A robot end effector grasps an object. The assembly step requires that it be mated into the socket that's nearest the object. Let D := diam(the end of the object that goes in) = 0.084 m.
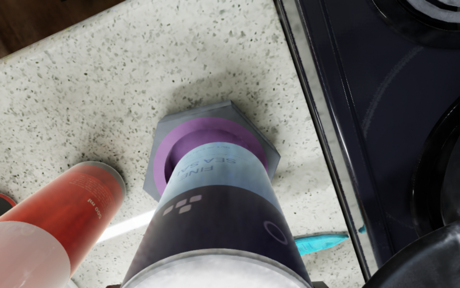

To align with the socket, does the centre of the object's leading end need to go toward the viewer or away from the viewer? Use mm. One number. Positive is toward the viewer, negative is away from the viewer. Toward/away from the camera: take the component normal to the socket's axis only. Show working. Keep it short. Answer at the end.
Leading end at (219, 189), socket at (210, 173)
Gap along the axis ≈ 33.9 mm
Pushed straight in, it lands at (220, 174)
Its miss has a component of 0.3 px away from the viewer
Scale that way ≈ 0.97 px/mm
Offset = 0.3 / 0.97 = 0.3 mm
Final answer: 0.3
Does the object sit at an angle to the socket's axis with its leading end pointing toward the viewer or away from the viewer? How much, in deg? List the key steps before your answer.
If it were straight, the object would be seen about 26° from end-on
It's seen about 26° from end-on
Its back end leans 26 - 26 = 0°
Final answer: 0°
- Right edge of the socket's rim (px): (256, 176)
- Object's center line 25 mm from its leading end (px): (219, 204)
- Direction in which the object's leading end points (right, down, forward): [-0.03, -0.28, 0.96]
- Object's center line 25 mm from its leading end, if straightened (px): (219, 204)
